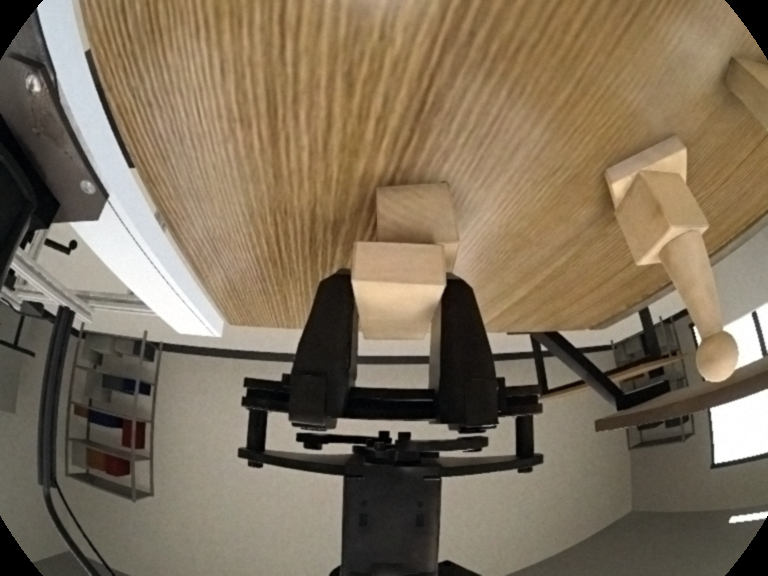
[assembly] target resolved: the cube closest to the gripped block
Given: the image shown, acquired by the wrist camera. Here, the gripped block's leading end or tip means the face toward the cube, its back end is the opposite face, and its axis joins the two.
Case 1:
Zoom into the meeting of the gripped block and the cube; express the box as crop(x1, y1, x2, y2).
crop(290, 160, 530, 400)
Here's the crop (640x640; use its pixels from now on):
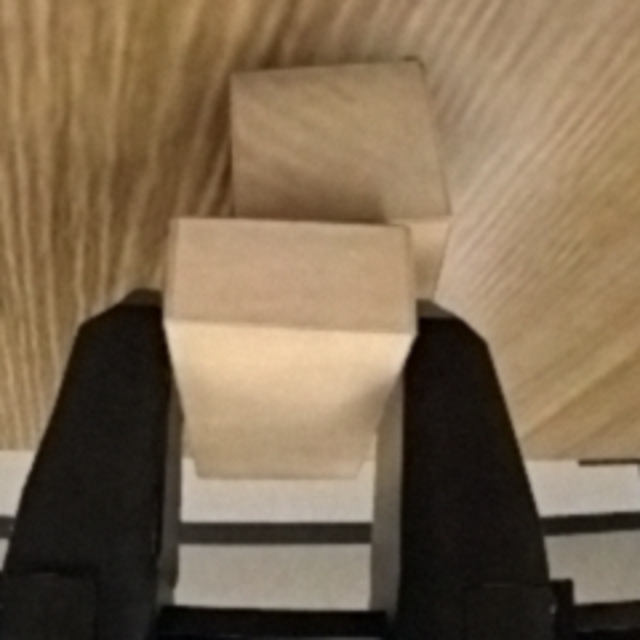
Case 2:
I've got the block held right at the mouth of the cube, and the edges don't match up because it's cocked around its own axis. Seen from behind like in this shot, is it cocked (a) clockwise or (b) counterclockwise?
a
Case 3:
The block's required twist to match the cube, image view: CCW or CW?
CCW
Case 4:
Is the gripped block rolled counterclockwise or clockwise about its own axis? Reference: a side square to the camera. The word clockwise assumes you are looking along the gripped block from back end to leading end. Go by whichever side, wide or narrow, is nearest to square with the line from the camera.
Clockwise
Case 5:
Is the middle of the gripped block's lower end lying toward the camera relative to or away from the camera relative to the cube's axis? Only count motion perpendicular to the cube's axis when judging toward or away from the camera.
Away
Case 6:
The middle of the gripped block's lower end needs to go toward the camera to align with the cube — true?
Yes
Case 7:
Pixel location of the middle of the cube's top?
(343, 282)
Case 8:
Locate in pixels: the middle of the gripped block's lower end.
(282, 332)
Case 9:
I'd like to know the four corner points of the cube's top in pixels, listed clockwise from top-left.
(233, 232), (457, 217), (430, 323), (251, 336)
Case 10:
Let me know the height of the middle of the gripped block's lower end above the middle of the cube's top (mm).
4.8
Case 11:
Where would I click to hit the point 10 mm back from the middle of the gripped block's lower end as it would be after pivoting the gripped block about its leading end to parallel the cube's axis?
(286, 394)
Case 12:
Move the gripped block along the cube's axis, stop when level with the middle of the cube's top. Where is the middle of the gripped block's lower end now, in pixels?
(280, 303)
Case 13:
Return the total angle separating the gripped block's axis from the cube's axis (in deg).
4
